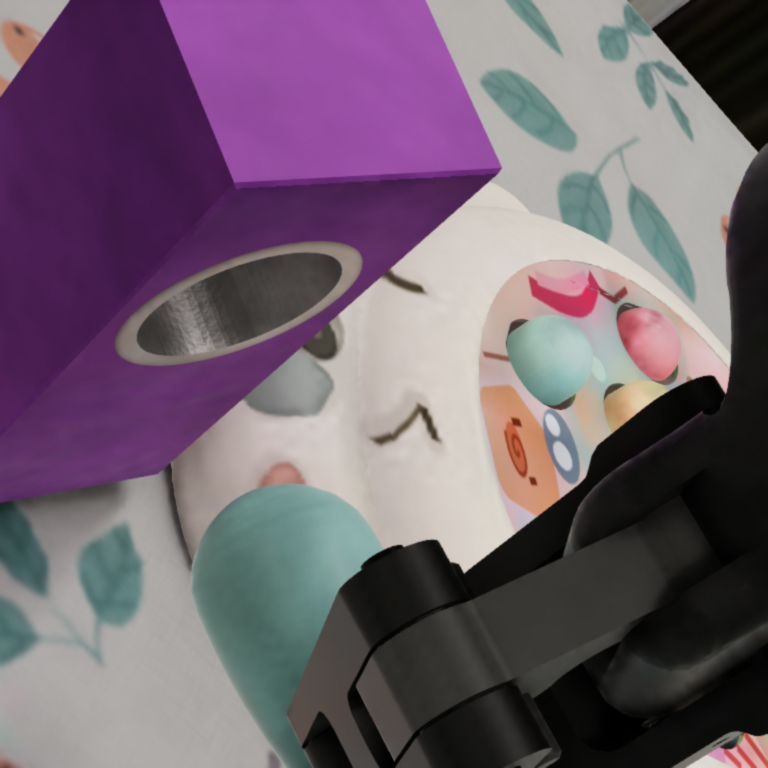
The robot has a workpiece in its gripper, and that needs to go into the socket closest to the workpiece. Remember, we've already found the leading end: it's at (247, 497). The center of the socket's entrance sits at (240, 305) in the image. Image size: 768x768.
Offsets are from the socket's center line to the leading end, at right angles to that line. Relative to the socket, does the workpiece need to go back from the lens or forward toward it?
Back from the lens, 1 mm.

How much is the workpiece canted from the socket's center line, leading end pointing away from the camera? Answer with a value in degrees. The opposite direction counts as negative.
6

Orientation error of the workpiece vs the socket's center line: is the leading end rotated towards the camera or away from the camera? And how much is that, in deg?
Away, 6°

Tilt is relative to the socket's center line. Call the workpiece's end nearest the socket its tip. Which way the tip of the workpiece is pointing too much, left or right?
It points too much to the left.

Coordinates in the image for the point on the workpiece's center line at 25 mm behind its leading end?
(312, 624)

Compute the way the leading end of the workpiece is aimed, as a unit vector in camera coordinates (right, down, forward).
[-0.46, -0.82, 0.35]

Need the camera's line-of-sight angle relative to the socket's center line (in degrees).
71°

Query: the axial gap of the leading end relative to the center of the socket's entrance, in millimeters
33 mm

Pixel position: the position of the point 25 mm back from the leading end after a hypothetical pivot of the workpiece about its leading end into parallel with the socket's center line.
(300, 634)

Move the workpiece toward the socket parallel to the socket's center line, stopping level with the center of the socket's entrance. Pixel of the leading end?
(180, 327)

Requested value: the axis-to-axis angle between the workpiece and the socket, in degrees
8°
